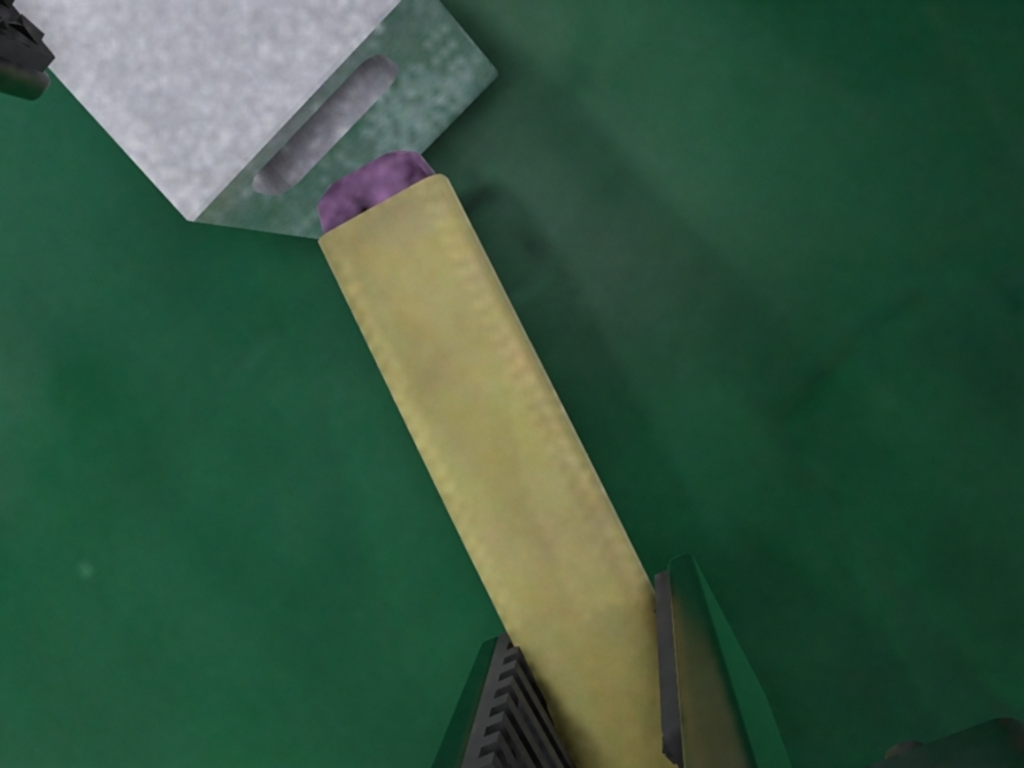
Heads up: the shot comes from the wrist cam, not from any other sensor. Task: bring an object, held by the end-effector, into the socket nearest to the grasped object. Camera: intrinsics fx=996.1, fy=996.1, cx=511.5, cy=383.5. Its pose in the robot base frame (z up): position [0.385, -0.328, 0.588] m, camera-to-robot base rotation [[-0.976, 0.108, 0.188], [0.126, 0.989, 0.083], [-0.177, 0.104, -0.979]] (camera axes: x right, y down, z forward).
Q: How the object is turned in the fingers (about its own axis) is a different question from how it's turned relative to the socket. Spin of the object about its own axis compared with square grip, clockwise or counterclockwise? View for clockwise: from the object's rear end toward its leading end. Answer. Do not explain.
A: Clockwise

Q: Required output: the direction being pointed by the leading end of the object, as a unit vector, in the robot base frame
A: [0.35, -0.94, -0.07]

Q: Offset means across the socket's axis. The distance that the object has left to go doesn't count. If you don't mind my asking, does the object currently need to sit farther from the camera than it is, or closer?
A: closer

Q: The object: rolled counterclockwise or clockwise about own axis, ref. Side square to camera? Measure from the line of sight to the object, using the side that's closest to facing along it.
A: Counterclockwise

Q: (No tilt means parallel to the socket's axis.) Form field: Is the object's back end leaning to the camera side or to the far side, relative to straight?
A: The back end leans 2° to the camera side.

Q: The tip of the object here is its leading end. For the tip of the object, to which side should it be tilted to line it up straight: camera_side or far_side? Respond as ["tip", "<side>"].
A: ["tip", "camera_side"]

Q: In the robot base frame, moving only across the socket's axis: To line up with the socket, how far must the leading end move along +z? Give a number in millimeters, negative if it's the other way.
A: 2

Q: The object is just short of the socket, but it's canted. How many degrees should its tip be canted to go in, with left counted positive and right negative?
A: +16°

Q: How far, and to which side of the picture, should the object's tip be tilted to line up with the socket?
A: 16° to the left
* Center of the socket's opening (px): (326, 128)
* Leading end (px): (364, 171)
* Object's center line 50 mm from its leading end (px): (528, 505)
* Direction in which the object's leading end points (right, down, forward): [-0.44, -0.89, 0.06]
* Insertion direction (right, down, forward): [-0.68, -0.74, 0.04]
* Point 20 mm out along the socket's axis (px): (426, 237)
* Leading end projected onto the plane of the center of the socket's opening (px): (328, 132)
